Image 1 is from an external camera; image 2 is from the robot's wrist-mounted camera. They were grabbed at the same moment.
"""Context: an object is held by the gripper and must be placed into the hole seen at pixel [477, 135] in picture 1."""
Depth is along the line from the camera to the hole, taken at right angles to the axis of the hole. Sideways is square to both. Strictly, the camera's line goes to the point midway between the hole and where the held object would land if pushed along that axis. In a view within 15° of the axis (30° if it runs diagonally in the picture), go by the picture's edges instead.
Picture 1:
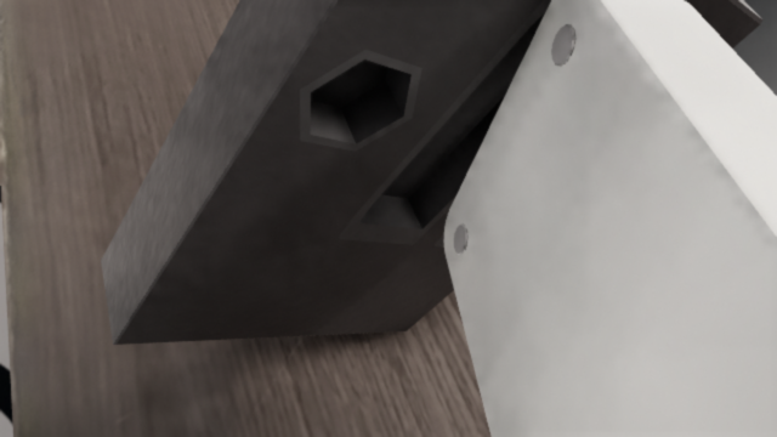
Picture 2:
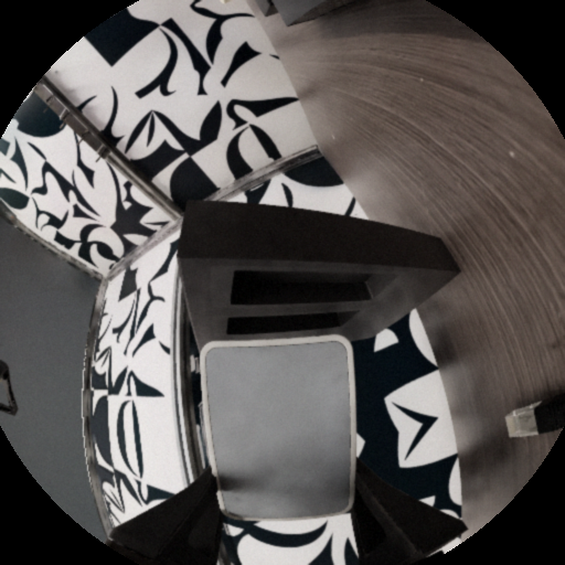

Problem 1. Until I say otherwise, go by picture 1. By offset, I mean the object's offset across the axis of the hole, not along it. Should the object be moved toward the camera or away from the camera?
away from the camera
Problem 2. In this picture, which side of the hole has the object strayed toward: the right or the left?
It has strayed toward the right.
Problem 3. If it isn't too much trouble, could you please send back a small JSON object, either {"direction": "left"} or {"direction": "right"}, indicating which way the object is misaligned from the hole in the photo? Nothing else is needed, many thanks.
{"direction": "right"}
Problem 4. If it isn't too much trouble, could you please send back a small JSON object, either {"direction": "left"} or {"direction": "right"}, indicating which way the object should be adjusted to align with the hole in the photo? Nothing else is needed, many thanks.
{"direction": "left"}
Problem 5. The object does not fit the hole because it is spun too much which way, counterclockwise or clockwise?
counterclockwise
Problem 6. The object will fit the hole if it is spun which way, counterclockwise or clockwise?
clockwise
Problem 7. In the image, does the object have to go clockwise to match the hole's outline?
Yes.
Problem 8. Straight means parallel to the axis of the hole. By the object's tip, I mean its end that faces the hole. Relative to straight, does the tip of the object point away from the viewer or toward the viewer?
away
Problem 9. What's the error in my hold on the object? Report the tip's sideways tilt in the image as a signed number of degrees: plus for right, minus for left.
6°
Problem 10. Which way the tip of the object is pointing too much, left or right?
It points too much to the right.
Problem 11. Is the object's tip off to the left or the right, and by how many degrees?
The right, 6°
